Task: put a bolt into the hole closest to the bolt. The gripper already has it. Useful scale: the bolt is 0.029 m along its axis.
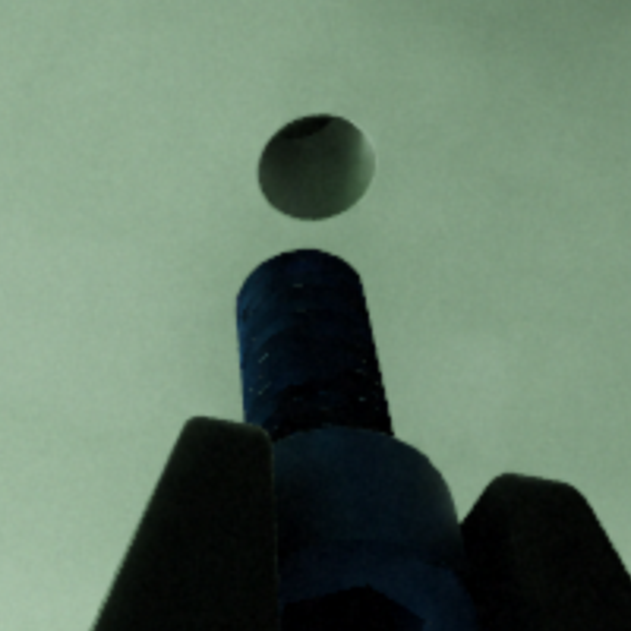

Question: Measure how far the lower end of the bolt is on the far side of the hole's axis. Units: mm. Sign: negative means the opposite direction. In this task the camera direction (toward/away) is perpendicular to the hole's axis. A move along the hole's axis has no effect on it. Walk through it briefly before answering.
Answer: Leading end at (299, 298), hole at (317, 168)
Gap along the axis ≈ 22.5 mm
Pushed straight in, it lands at (259, 138)
Its miss has a component of 46.0 px to the near side
Scale that way ≈ 11.46 px/mm
Offset = 46.0 / 11.46 = 4.0 mm
Final answer: -4.0
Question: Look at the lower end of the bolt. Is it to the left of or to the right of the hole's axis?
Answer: left
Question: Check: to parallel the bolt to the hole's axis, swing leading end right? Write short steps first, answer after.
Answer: Leading end at (299, 298)
20 mm back along its center line: (328, 520)
If it were straight, that would be at (353, 512)
The difference has a component of 26.9 px left
At about 19.79 px/mm, that's 26.9 / 19.79 = 1.4 mm
Its back end leans asin(1.4 / 20) = 4° that way, so its leading end points right
Final answer: no
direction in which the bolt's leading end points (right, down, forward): [-0.15, -0.37, 0.92]
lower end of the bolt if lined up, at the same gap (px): (369, 332)
